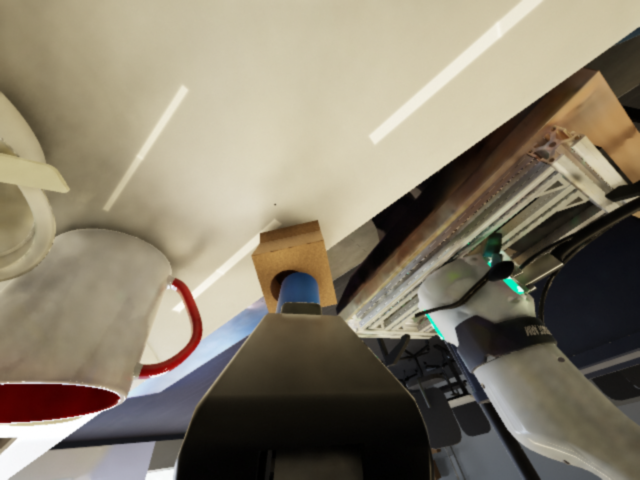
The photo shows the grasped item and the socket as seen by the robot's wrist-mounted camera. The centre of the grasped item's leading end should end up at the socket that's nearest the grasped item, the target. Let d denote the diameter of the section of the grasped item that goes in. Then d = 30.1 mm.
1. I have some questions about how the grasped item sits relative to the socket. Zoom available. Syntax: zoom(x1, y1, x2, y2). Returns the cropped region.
zoom(230, 230, 350, 350)
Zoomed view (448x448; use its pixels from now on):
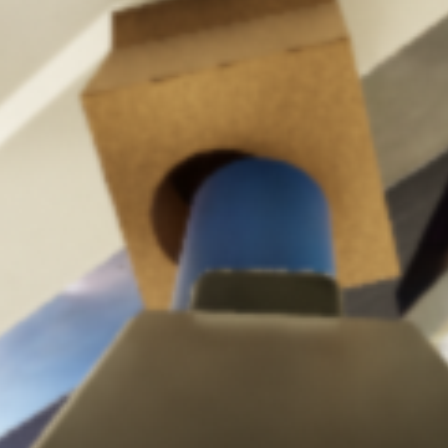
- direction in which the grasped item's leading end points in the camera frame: [-0.05, -0.32, 0.95]
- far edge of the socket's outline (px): [219, 282]
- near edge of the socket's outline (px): [229, 148]
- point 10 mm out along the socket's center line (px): [221, 240]
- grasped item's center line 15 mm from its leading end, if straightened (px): [259, 255]

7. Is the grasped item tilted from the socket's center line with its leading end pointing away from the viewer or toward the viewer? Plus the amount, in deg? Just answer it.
toward, 3.7°

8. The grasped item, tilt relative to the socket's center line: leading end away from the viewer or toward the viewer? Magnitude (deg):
toward, 3.7°
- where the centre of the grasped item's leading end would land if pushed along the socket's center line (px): [261, 217]
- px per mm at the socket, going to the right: 4.7
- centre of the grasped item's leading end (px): [261, 219]
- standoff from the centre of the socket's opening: 1 mm

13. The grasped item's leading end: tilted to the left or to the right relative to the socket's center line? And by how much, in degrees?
right, 0.7°

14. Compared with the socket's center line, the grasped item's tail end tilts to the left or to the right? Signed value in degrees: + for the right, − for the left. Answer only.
-0.7
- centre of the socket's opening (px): [224, 217]
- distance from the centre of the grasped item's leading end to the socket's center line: 8 mm
